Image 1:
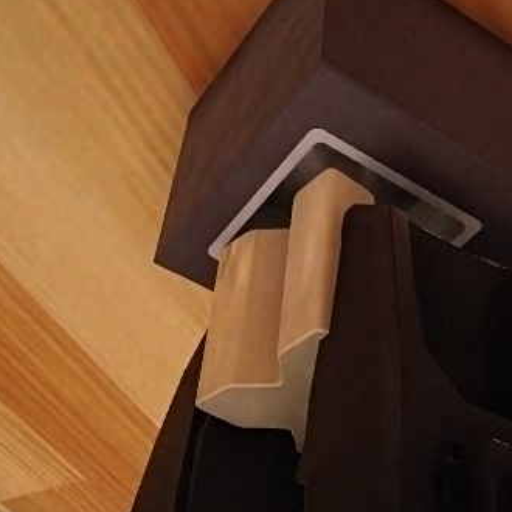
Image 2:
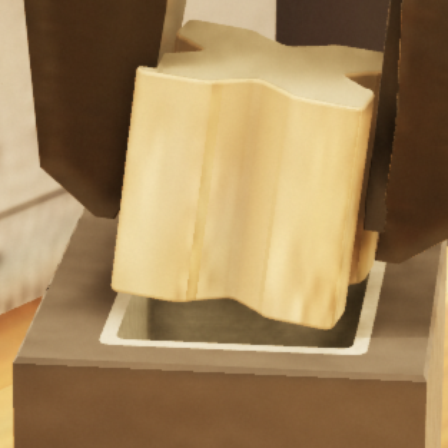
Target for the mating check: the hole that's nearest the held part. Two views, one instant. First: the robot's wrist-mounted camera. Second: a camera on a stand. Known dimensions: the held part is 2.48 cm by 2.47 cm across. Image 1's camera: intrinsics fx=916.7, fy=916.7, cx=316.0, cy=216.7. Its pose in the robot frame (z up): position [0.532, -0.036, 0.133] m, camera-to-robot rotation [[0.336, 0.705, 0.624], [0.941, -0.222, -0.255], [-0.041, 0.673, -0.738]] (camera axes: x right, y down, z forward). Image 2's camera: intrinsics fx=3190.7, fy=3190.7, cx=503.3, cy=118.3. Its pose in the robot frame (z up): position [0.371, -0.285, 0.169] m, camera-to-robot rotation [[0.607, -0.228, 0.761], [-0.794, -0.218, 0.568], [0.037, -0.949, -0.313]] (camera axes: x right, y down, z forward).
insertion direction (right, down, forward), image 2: [-0.04, 0.95, 0.31]
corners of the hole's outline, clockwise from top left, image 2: (147, 253), (371, 263), (354, 349), (114, 338)
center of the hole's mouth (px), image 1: (341, 239)
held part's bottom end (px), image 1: (339, 251)
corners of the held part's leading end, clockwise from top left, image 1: (216, 251), (331, 163), (465, 251), (345, 322)
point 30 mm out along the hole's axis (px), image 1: (335, 415)
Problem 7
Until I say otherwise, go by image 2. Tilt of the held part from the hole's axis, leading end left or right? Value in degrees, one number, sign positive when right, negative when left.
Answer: -6
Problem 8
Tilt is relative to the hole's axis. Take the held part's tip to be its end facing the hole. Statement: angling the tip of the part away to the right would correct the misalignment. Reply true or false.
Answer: true
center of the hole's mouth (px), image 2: (247, 300)
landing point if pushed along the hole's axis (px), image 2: (245, 301)
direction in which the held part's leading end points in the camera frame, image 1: [0.06, -0.75, 0.66]
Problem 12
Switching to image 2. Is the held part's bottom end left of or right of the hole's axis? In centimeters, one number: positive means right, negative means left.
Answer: 0.0
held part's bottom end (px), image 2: (245, 277)
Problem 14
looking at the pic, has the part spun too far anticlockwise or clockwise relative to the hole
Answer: clockwise
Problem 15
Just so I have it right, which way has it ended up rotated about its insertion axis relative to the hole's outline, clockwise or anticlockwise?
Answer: Clockwise
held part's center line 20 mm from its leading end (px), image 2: (268, 104)
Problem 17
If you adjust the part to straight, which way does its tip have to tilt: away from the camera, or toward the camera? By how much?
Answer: Away from the camera, 2 degrees
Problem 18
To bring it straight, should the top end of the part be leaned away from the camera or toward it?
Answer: Lean it 2 degrees toward the camera.
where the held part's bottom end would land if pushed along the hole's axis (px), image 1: (339, 237)
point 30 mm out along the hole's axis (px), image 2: (250, 40)
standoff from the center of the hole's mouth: 0.3 cm
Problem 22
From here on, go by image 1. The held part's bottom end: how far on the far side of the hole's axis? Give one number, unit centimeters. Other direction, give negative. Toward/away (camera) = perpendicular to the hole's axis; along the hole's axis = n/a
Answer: 0.0
